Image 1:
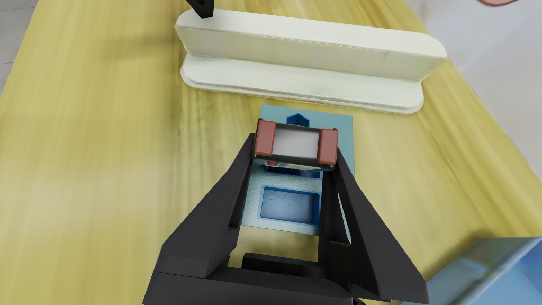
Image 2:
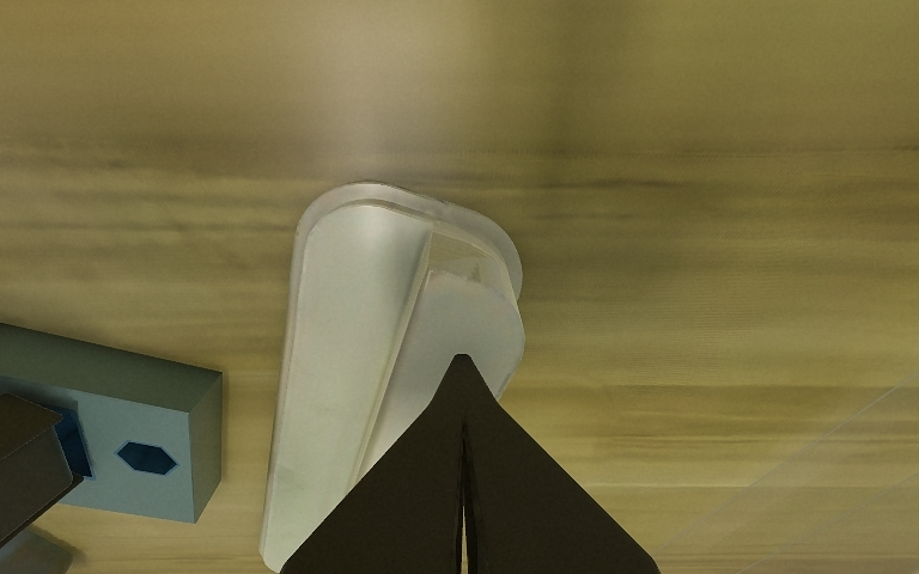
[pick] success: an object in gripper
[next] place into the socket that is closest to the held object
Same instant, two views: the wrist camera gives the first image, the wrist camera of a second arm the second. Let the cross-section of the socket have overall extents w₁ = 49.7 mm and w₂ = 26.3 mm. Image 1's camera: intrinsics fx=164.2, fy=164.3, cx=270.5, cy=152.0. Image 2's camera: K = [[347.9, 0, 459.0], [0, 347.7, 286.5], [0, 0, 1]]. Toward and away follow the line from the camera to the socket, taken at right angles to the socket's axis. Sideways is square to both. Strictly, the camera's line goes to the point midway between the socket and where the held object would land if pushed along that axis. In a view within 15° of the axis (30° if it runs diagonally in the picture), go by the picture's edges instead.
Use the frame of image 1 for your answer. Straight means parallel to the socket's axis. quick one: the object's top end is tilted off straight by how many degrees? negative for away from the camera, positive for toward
+11.1°
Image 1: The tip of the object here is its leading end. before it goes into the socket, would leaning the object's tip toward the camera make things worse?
no
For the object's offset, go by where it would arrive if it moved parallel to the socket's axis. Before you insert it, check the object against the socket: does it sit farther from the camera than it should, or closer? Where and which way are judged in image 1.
Farther
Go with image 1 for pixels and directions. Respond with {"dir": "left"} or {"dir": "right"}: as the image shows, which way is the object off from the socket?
{"dir": "left"}
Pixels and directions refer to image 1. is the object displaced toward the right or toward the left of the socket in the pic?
toward the left
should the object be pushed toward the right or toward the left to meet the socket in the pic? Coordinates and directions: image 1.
toward the right
